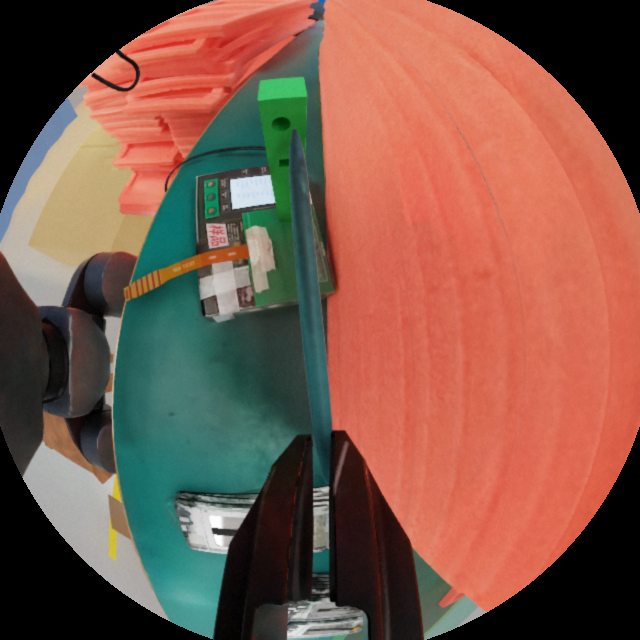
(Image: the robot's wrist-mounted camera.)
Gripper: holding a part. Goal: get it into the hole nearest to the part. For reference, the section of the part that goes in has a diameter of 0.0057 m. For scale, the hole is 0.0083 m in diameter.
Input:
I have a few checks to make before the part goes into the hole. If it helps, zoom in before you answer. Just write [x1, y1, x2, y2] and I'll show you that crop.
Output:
[250, 100, 350, 200]
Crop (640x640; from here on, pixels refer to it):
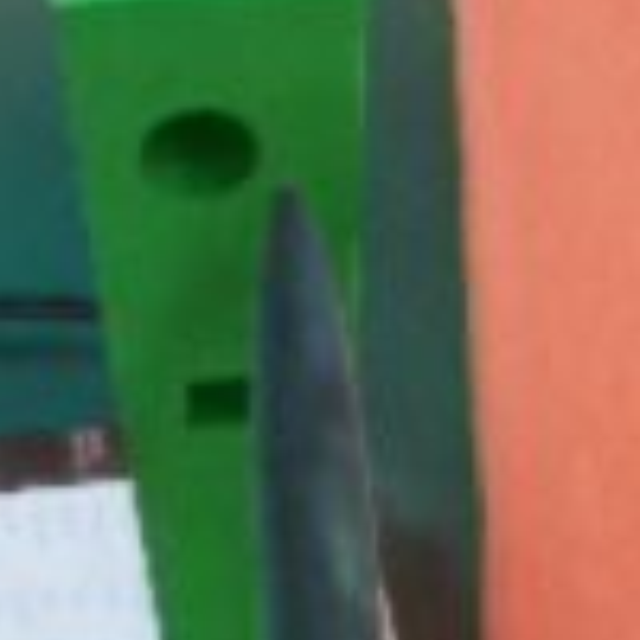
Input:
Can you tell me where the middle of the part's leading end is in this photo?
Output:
[285, 191]
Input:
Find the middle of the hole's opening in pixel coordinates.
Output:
[199, 155]
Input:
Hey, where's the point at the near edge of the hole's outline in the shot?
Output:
[195, 109]
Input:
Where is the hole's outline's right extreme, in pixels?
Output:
[261, 149]
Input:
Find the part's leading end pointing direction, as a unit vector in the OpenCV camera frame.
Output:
[-0.10, -0.99, 0.03]
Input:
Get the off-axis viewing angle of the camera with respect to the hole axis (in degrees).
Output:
36.0°
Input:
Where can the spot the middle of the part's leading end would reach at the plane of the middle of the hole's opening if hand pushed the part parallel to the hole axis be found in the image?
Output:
[280, 139]
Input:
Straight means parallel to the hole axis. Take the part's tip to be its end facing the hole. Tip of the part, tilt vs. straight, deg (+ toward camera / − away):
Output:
3.4°
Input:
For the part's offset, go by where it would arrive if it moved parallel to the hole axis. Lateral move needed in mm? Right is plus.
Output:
-5.5 mm
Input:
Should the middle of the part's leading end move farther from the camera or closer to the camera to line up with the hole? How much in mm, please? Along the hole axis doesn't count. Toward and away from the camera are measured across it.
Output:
Farther, 0.8 mm
